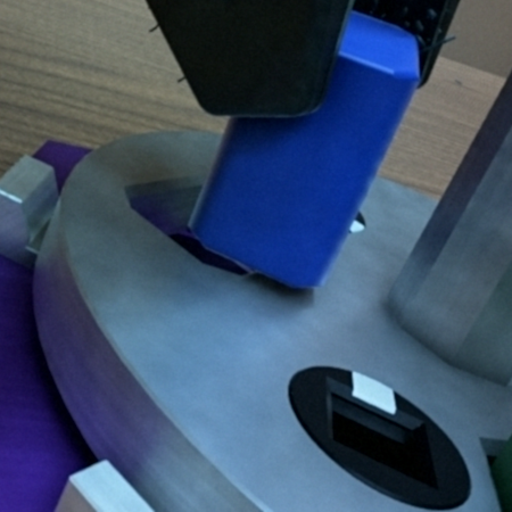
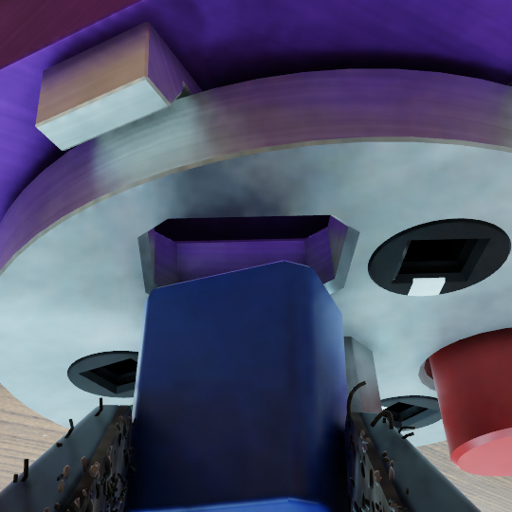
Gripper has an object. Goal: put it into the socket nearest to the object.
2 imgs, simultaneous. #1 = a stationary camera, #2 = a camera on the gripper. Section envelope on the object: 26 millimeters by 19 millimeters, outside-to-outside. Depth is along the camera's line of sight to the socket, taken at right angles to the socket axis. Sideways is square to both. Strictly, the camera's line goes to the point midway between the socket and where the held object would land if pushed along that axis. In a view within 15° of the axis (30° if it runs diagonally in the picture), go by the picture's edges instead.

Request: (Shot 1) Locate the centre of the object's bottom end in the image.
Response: x=262, y=230

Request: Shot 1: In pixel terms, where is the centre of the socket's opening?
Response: x=221, y=219

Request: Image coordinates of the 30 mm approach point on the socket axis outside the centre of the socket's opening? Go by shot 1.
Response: x=304, y=39

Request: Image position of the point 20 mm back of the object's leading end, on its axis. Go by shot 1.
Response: x=314, y=108

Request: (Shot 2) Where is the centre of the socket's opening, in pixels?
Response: x=247, y=264

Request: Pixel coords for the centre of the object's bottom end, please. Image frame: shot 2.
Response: x=243, y=303

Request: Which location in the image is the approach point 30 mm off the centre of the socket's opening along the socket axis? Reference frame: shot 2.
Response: x=261, y=477

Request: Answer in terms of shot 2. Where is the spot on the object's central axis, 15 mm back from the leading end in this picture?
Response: x=241, y=398

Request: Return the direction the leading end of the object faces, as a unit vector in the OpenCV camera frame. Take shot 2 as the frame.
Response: [0.04, -0.82, 0.58]

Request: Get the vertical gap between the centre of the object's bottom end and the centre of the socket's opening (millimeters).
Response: 2.5

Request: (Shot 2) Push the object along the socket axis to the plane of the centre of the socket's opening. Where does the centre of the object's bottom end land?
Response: x=242, y=288

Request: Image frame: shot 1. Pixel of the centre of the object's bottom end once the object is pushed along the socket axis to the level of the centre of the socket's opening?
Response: x=255, y=244

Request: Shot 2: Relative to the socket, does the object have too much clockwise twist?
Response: No.

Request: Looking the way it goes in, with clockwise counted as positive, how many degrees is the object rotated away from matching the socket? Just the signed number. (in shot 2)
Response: -25

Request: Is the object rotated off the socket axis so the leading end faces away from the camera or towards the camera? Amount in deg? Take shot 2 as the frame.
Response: 1° away

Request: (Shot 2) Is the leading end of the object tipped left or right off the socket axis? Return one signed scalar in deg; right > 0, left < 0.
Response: +4

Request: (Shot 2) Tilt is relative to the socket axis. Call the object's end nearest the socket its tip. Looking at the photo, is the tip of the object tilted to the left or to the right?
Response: To the right.

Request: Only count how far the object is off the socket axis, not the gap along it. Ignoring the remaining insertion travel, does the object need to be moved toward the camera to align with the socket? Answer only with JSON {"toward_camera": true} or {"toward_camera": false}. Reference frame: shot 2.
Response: {"toward_camera": true}

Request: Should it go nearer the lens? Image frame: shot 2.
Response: Yes

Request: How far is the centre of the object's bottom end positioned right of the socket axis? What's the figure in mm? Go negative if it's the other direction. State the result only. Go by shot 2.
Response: -0.9

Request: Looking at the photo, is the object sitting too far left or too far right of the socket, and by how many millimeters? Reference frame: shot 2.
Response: Too far left, 0.9 mm

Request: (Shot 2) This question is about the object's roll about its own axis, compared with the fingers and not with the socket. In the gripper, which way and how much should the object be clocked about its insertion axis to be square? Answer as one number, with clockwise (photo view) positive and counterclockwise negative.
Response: 24°

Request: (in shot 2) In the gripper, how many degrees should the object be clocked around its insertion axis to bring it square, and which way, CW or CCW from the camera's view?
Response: 24° CW

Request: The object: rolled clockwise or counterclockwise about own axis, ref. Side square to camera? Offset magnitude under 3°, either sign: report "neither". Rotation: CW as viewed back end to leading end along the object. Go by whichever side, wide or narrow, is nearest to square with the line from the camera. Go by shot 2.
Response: Counterclockwise
